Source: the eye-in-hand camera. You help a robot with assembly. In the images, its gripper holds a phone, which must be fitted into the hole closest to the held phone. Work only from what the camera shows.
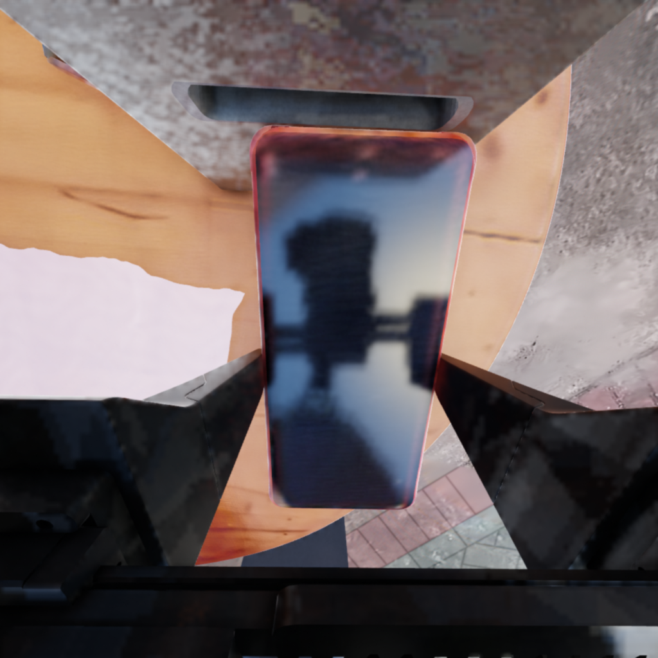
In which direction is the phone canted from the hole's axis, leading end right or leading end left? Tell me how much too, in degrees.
0°
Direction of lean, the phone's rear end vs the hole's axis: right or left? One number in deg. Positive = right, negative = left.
0
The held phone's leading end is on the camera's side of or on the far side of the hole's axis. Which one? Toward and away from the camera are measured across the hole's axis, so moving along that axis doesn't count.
far side
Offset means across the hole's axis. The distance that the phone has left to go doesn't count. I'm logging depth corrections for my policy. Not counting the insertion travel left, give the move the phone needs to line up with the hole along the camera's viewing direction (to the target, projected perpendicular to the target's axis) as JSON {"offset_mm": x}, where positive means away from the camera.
{"offset_mm": -6}
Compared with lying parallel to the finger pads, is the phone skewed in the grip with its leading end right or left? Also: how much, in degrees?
0°
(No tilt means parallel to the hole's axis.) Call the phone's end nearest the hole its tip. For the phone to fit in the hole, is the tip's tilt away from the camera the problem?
No
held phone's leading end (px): (364, 132)
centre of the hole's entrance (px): (325, 110)
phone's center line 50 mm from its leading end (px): (355, 279)
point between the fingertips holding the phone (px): (345, 361)
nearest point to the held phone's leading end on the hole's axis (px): (325, 121)
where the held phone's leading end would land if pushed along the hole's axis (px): (365, 122)
